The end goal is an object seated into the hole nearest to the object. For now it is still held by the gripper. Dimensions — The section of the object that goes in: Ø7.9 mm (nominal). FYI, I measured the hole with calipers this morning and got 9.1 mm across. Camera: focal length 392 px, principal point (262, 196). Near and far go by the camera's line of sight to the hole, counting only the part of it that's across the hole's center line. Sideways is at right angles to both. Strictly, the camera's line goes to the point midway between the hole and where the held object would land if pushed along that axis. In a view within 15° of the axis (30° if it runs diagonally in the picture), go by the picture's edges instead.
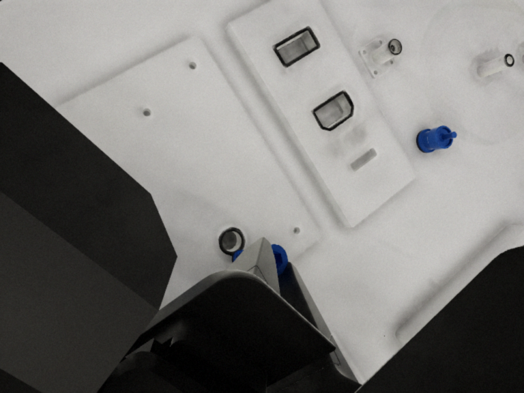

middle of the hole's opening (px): (232, 241)
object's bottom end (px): (239, 258)
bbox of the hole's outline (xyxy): [222, 231, 241, 251]
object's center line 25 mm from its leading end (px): (271, 260)
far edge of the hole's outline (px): (241, 244)
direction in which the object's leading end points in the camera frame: [-0.55, 0.11, 0.83]
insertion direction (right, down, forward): [-0.32, 0.03, 0.95]
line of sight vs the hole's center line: 15 degrees
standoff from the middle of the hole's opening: 4.6 mm
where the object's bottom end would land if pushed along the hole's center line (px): (236, 257)
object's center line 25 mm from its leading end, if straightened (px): (256, 266)
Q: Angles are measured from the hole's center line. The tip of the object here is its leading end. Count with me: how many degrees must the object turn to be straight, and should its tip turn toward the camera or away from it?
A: 12 degrees, away from the camera.
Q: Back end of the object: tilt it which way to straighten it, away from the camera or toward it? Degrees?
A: Toward the camera, 12°
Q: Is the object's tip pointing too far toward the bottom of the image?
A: Yes
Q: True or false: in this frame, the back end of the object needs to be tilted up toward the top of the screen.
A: False
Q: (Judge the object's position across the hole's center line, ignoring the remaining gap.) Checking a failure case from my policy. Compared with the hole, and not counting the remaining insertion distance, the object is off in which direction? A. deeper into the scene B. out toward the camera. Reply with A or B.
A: A
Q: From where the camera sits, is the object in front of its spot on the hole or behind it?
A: behind
